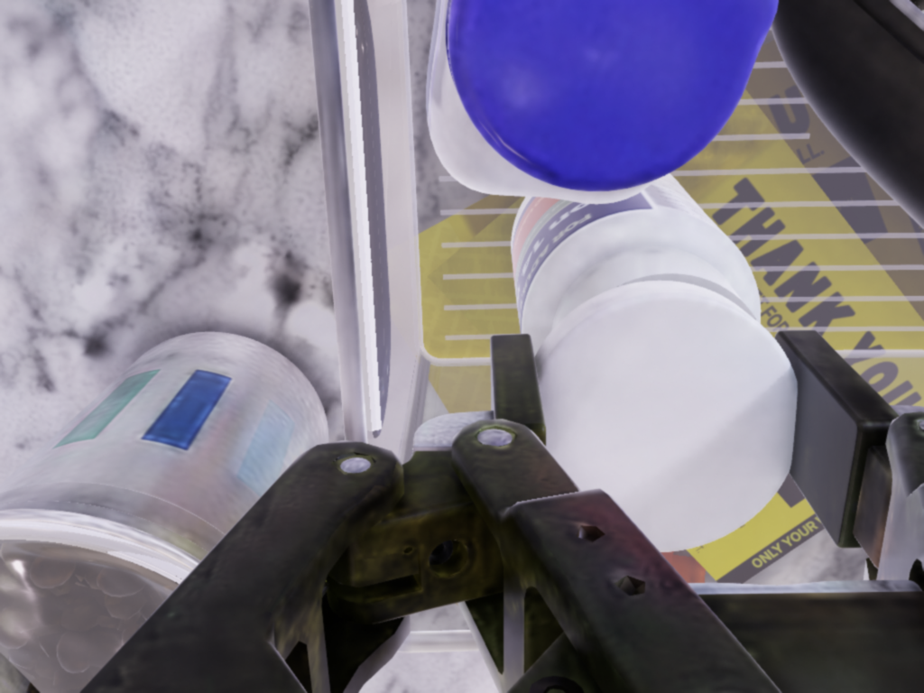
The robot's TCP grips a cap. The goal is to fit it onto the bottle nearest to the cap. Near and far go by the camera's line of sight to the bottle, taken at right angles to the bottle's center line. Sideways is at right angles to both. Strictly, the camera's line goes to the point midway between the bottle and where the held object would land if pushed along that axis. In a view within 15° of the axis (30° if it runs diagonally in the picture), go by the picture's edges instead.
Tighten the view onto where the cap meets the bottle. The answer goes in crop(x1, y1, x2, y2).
crop(380, 160, 820, 600)
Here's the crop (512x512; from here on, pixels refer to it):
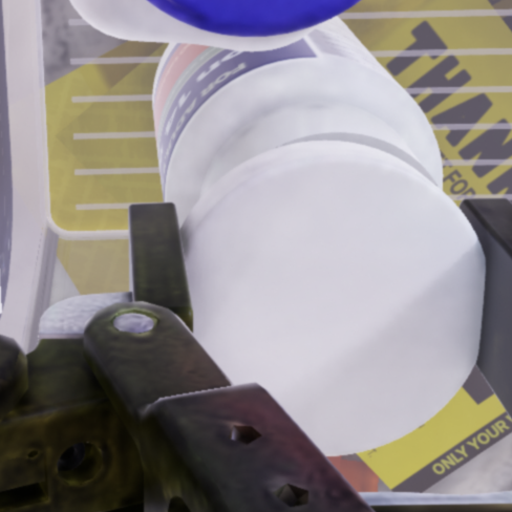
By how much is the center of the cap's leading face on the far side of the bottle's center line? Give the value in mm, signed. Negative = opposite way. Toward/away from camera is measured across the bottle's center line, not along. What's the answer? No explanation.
-2.6
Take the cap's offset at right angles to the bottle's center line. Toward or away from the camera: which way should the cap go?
Away from the camera
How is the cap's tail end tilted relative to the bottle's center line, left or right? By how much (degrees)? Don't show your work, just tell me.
Right, 3°
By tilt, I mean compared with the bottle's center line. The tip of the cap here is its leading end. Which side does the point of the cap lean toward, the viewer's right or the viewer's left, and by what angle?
The viewer's left, 3°
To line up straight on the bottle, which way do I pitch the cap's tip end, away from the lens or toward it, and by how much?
Toward the lens, 7°
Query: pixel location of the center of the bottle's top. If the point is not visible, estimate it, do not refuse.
(328, 248)
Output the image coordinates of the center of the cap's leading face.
(316, 288)
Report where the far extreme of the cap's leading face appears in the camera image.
(369, 415)
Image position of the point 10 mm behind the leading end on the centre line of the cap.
(329, 311)
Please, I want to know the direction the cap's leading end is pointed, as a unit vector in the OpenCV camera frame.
[0.02, -0.27, 0.96]
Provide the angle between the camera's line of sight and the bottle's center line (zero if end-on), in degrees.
27°
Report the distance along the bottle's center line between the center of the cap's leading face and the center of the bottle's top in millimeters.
16.1 mm
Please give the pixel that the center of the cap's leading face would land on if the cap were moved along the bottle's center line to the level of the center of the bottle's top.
(300, 244)
